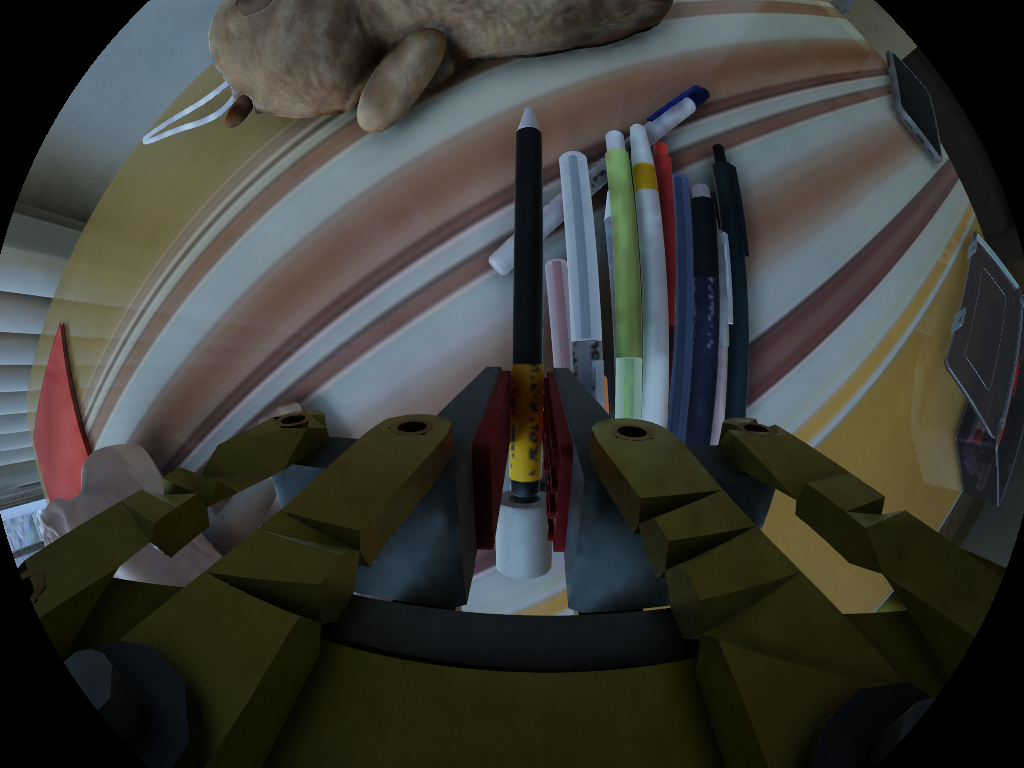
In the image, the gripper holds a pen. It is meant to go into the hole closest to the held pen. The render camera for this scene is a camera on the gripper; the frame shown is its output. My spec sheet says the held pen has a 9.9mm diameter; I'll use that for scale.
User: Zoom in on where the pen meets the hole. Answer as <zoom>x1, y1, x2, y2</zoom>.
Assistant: <zoom>420, 340, 620, 540</zoom>
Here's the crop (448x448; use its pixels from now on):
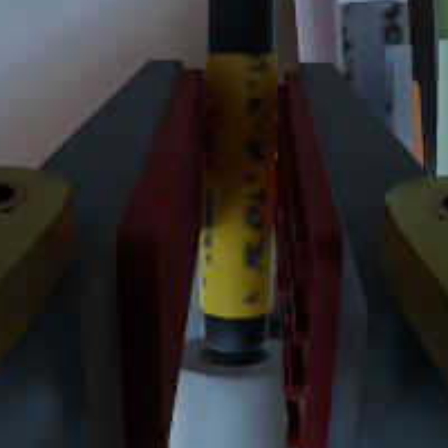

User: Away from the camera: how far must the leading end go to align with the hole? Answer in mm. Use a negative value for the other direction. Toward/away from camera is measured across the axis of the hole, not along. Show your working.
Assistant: Leading end at (235, 344), hole at (233, 354)
Gap along the axis ≈ 4.7 mm
Pushed straight in, it lands at (235, 375)
Its miss has a component of 20.7 px closer to the camera
Scale that way ≈ 2.32 px/mm
Offset = 20.7 / 2.32 = 8.9 mm
Final answer: 8.9

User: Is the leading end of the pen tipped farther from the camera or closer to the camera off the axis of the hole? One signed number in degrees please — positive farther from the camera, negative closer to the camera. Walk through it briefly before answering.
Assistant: If it were straight, the pen would be seen about 71° from end-on
It's seen about 71° from end-on
Its tail end leans 71 - 71 = 0°
Final answer: 0

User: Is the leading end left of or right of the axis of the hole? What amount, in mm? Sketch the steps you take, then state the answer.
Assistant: Leading end at (235, 344), hole at (233, 354)
Gap along the axis ≈ 4.7 mm
Pushed straight in, it lands at (235, 375)
Its miss has a component of 1.6 px right
Scale that way ≈ 6.81 px/mm
Offset = 1.6 / 6.81 = 0.2 mm
Final answer: 0.2 mm right

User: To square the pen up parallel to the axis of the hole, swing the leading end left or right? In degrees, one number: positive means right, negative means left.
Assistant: 1

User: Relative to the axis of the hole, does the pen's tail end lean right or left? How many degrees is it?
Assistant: 1 degree right

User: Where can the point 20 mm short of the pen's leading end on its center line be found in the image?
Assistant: (238, 205)

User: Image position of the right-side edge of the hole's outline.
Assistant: (269, 354)

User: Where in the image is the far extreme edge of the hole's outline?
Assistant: (233, 343)

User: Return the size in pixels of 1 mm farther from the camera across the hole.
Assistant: 2.2

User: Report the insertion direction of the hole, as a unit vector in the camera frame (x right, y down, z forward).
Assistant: [0.00, 1.00, 0.03]

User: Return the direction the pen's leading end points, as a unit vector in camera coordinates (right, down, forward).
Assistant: [-0.01, 1.00, 0.04]

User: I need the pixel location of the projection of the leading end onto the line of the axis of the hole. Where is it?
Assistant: (233, 325)
